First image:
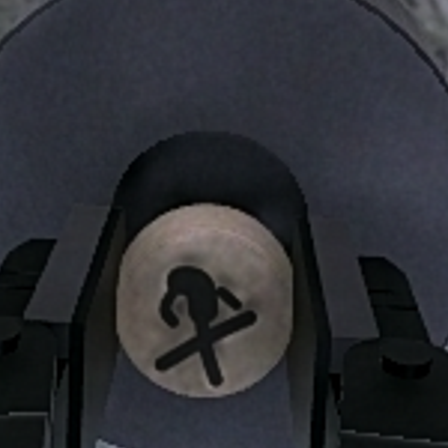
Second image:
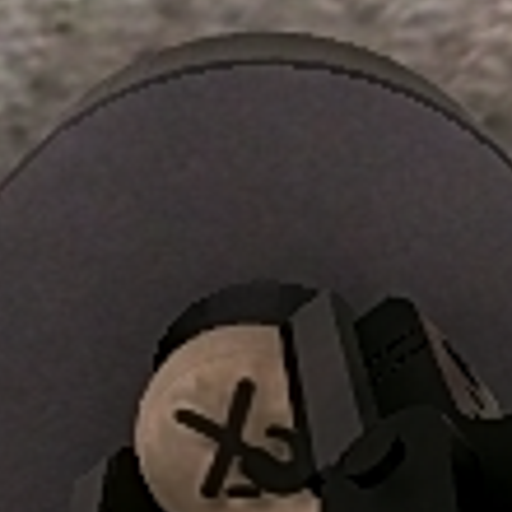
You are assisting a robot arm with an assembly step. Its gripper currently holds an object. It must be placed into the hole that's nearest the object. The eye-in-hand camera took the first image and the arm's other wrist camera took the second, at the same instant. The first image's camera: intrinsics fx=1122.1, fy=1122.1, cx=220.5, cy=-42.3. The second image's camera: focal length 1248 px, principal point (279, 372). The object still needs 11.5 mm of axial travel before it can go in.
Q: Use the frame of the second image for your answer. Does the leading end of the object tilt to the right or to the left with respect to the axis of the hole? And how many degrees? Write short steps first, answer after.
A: Leading end at (247, 413)
10 mm back along its center line: (249, 455)
If it were straight, that would be at (246, 450)
The difference has a component of 3.3 px to the right
At about 9.12 px/mm, that's 3.3 / 9.12 = 0.4 mm
Its back end leans asin(0.4 / 10) = 2° that way, so its leading end points to the left
=> 2° left
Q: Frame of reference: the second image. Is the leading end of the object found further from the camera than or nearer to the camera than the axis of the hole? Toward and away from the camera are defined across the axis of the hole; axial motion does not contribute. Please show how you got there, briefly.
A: The second image: leading end at (247, 413), hole at (266, 394)
The first image: leading end at (206, 281), hole at (209, 224)
Let g be the gap along the axis, d the offset away from the second image's camera, and s the offset to the right in the second image
s ≈ -2.3 mm
In the second image it looks 2.3 mm out along the axis: 0.38 g + 0.92 d + 0.02 s = 2.3
In the first image it looks 7.9 mm out along the axis: 0.44 g - 0.71 d - 0.55 s = 7.9
Solving: g = 11.5 mm, d = -2.2 mm
=> nearer
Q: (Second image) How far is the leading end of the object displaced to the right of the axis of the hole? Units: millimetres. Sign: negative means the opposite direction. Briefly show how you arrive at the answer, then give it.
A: Leading end at (247, 413), hole at (266, 394)
Gap along the axis ≈ 11.5 mm
Pushed straight in, it lands at (248, 377)
Its miss has a component of 18.5 px to the left
Scale that way ≈ 7.94 px/mm
Offset = 18.5 / 7.94 = 2.3 mm
=> -2.3
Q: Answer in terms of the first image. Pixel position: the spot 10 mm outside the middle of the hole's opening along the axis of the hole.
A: (205, 255)
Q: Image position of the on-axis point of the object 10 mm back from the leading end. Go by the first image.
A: (204, 314)
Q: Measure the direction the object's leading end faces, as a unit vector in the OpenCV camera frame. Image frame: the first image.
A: [0.02, -0.14, 0.99]
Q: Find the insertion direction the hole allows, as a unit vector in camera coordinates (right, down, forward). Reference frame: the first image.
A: [0.04, -0.22, 0.98]
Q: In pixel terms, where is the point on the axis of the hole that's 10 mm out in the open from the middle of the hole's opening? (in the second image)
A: (266, 426)
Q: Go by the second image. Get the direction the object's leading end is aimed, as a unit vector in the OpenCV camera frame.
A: [-0.05, -0.42, 0.90]
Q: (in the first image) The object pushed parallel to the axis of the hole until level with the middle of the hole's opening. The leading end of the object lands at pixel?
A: (210, 243)
